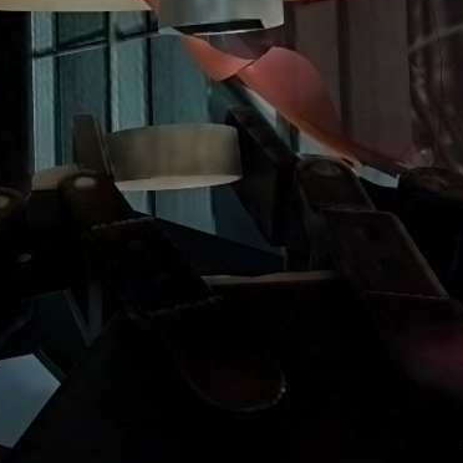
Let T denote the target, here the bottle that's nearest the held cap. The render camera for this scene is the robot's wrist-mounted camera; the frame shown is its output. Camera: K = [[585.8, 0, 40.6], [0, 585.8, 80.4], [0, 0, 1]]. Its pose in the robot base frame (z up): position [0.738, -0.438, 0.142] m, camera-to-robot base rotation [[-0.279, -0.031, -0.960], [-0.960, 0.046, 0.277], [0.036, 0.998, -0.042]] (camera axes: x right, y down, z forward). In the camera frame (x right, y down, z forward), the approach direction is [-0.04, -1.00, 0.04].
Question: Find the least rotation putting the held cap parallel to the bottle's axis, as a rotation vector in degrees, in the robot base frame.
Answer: [-4, -12, 0]
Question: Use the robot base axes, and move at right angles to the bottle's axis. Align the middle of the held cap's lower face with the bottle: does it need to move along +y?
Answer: no
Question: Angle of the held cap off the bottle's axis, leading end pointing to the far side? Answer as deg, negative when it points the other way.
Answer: +12
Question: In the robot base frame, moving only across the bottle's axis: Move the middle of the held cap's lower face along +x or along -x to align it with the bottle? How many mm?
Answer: Hard to tell from this view: probably between 1.0 mm +x and 12.0 mm +x. A closer look or another angle would help.
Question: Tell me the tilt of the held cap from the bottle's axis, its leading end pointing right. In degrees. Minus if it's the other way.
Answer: -4
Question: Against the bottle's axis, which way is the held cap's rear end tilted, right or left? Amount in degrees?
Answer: right, 4 degrees
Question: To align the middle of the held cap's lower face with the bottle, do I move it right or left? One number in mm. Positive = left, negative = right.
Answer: -15.8
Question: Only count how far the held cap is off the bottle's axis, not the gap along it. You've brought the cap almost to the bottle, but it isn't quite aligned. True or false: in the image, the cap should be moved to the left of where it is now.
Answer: False
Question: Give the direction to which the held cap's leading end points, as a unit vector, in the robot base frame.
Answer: [-0.21, 0.07, -0.97]
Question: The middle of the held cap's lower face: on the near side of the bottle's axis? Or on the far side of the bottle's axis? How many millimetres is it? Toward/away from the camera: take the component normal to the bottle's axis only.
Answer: Unclear from this view: somewhere between 4.0 mm to the far side and 15.0 mm to the far side. A closer look or another angle would help.
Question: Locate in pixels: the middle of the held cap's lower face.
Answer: (163, 137)
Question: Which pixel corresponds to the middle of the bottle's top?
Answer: (219, 27)
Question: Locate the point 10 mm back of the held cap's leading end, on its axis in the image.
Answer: (167, 173)
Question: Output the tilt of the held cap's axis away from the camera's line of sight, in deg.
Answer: 81 degrees
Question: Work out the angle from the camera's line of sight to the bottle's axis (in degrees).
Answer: 83 degrees
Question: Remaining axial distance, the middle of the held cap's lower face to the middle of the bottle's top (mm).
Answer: 28.5 mm
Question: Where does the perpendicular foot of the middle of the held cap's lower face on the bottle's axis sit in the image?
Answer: (224, 138)
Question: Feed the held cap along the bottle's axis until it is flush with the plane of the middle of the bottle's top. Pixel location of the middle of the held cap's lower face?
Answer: (159, 35)
